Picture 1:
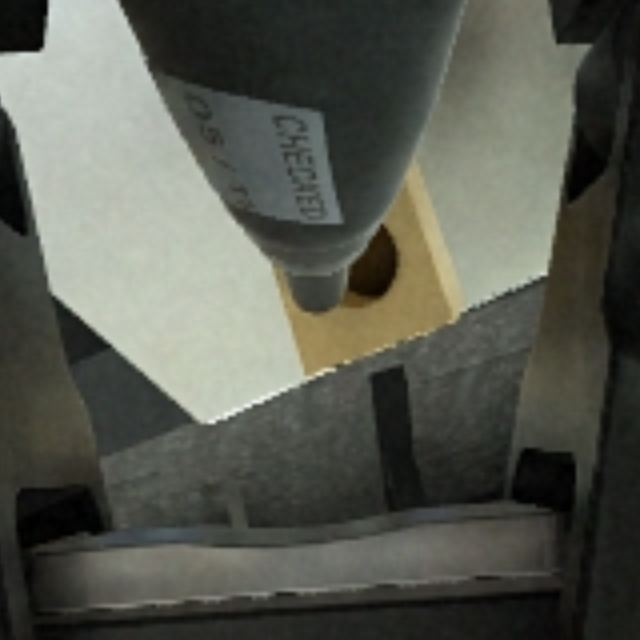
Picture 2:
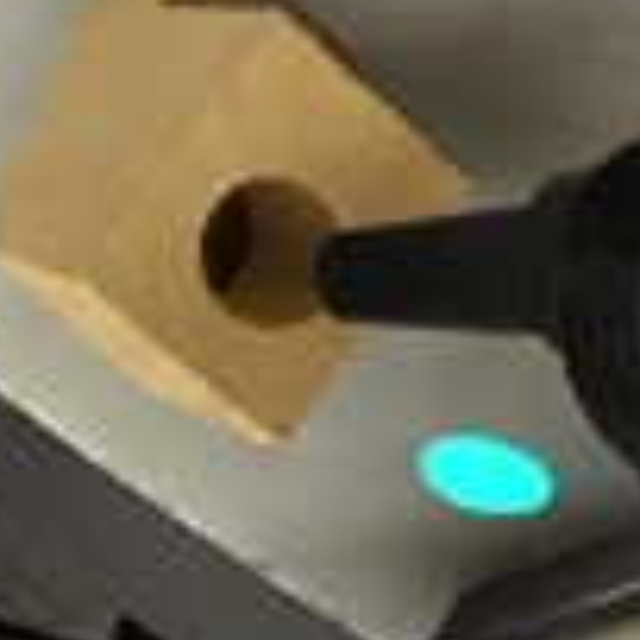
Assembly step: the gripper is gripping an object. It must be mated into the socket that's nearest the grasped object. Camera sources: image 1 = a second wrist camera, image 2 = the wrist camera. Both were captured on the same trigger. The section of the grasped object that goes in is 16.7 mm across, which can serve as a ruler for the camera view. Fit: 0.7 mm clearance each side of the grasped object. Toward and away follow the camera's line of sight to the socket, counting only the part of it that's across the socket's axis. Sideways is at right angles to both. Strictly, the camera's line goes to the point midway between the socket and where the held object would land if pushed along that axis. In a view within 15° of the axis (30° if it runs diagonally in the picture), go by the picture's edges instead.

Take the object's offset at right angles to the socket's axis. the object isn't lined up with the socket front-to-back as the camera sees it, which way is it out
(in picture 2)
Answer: forward, toward the camera
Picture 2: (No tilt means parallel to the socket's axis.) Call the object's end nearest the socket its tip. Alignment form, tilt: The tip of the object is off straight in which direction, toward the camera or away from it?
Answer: The tip is off straight by 23° toward the camera.
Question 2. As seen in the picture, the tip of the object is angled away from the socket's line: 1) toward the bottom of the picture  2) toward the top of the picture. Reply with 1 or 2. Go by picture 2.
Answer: 1
